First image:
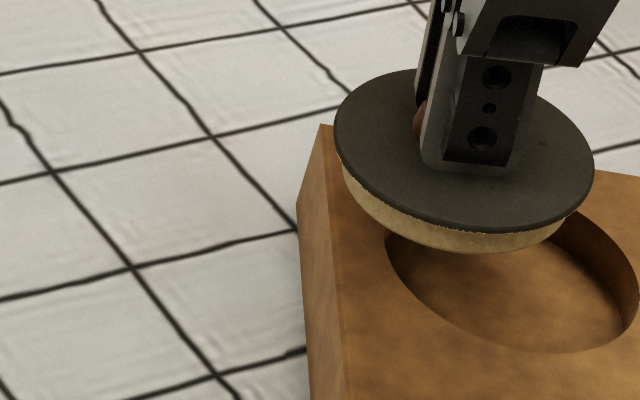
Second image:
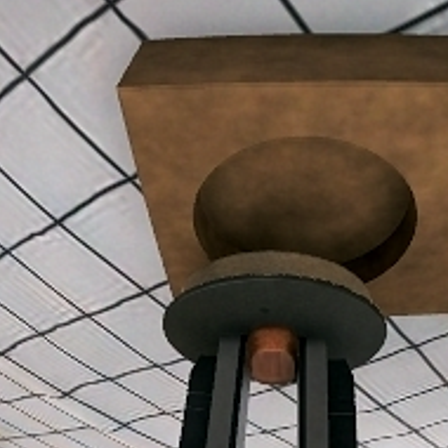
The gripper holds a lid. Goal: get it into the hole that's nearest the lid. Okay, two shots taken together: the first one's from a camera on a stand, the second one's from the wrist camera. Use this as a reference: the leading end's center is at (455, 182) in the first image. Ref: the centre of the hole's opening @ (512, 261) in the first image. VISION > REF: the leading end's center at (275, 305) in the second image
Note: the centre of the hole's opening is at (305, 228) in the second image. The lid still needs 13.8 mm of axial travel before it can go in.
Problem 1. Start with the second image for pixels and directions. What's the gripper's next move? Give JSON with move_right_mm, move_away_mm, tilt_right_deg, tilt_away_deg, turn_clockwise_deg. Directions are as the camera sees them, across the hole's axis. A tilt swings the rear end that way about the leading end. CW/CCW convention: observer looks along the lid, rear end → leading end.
{"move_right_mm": 7.3, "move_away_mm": -17.2, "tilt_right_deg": 0, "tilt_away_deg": -5, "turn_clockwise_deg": 0}
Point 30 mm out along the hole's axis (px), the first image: (551, 160)
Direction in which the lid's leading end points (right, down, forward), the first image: [-0.15, 0.78, 0.61]
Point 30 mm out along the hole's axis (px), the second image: (304, 318)
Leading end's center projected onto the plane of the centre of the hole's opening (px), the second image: (277, 268)
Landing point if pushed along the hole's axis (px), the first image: (439, 228)
